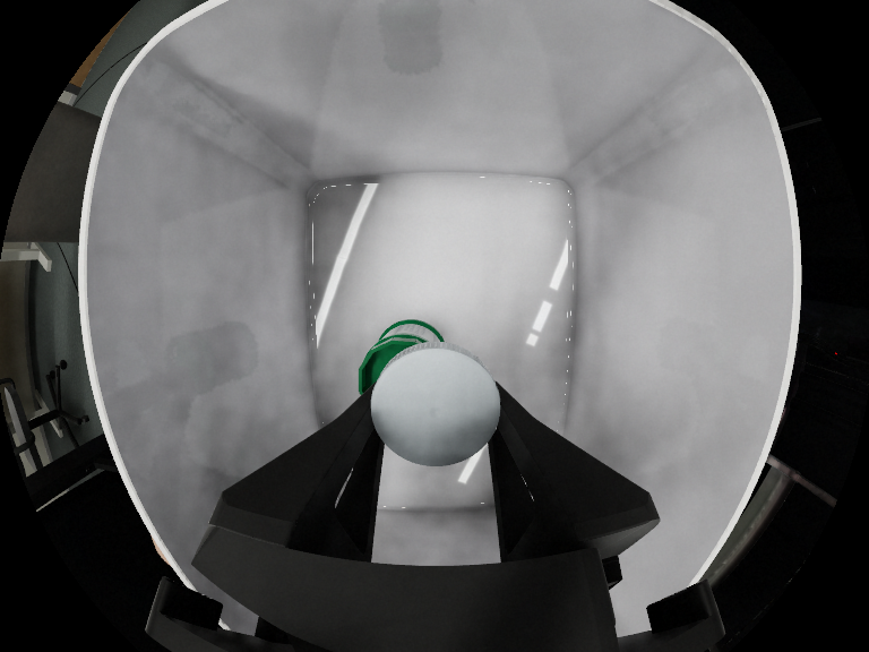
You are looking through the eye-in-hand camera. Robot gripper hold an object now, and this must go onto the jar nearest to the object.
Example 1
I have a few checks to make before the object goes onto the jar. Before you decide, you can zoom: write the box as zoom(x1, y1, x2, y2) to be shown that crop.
zoom(310, 300, 560, 550)
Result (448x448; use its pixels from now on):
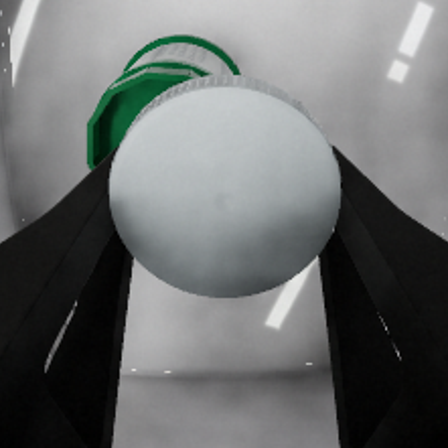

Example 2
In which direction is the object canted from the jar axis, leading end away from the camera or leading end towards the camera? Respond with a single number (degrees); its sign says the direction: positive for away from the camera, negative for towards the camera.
1

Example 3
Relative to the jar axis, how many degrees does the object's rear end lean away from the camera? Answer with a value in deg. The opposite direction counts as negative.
-1

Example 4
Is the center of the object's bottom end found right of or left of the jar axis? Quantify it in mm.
right, 13.3 mm

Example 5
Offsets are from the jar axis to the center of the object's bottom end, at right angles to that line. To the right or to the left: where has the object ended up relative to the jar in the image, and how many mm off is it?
To the right, 13.3 mm

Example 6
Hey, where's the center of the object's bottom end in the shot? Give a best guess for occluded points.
[225, 182]

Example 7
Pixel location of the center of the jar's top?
[163, 150]

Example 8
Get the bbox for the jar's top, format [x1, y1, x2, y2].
[85, 72, 243, 222]

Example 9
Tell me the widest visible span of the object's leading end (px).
217 px

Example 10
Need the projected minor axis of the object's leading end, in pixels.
200 px

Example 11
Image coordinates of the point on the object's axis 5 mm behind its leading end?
[225, 192]

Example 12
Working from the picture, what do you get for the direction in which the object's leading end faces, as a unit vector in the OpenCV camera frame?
[0.01, -0.12, 0.99]

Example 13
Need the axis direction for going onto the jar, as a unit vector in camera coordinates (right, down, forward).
[0.01, -0.14, 0.99]

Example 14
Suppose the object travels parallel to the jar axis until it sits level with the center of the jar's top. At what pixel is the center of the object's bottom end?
[225, 152]

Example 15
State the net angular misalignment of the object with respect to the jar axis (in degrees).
1 deg
